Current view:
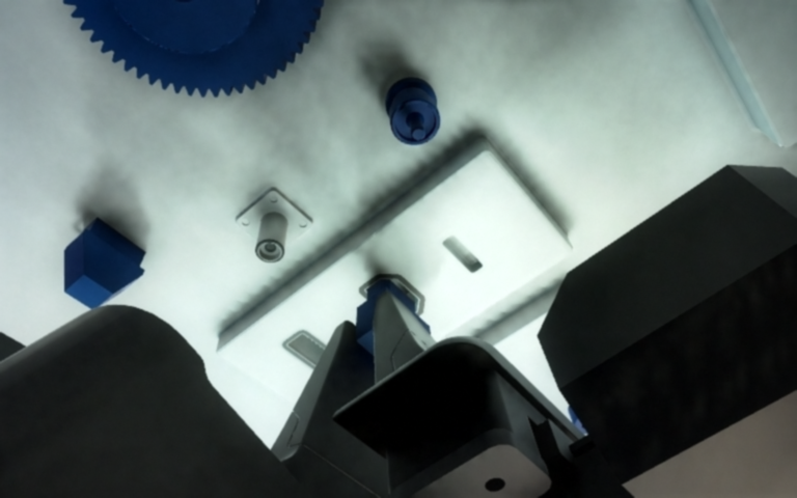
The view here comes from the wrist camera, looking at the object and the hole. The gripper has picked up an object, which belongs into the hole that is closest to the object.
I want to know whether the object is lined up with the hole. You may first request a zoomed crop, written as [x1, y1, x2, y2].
[350, 230, 460, 340]
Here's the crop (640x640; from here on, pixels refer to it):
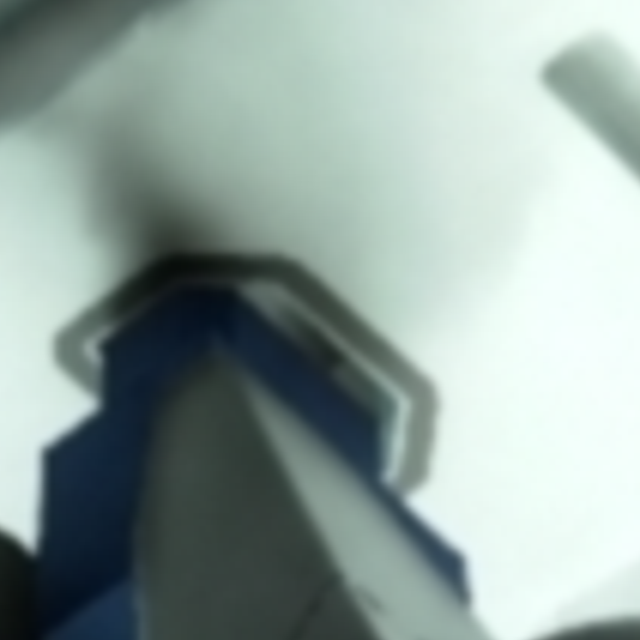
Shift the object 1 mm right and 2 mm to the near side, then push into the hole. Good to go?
Not yet. That move goes the wrong way. Swing the object's back end 3 degrees right and 4 degrees to the far side, pivoting on its leading end. Shift the object 1 mm right and 2 mm to the far side. Then slide it straight in.
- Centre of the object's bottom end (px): (253, 392)
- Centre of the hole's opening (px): (267, 393)
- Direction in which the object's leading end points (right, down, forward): [-0.02, -0.53, 0.85]
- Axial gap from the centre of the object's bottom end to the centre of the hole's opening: 2 mm
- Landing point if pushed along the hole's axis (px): (251, 372)
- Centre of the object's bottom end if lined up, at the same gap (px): (269, 413)
